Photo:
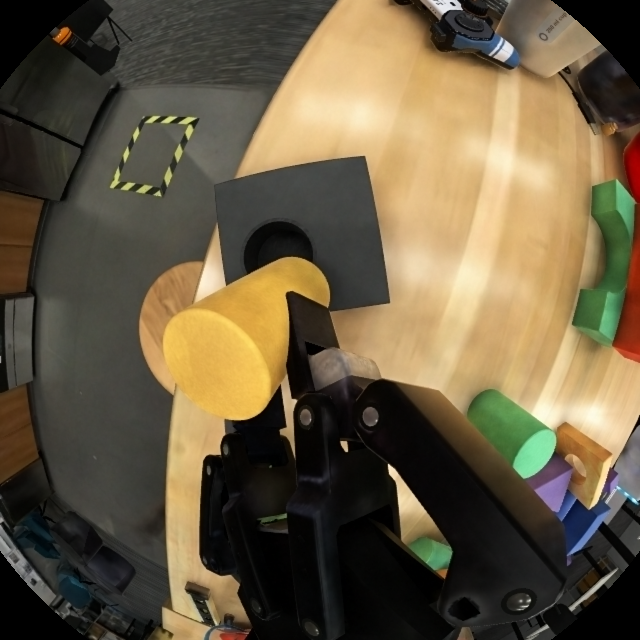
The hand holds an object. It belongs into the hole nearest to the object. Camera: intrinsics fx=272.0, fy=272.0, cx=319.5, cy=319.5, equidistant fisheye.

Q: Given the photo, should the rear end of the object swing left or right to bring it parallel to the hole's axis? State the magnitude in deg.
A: 11° right
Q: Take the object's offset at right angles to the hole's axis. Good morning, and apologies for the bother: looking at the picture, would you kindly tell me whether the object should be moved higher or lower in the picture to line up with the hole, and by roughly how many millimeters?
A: Higher, by 19.9 mm
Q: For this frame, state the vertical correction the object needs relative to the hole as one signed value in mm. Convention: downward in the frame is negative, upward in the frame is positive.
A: +19.9 mm
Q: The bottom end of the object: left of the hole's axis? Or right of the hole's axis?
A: right
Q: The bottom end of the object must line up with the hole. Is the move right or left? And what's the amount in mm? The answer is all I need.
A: 10.4 mm left
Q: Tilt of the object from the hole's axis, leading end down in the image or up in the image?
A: up
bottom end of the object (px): (294, 292)
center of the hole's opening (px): (277, 255)
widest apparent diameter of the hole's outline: 71 px
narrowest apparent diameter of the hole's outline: 68 px
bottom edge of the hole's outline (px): (277, 291)
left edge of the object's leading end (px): (260, 291)
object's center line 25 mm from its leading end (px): (275, 310)
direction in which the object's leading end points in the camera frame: [0.24, -0.38, 0.89]
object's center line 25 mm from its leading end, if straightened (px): (285, 295)
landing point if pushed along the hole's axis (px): (296, 292)
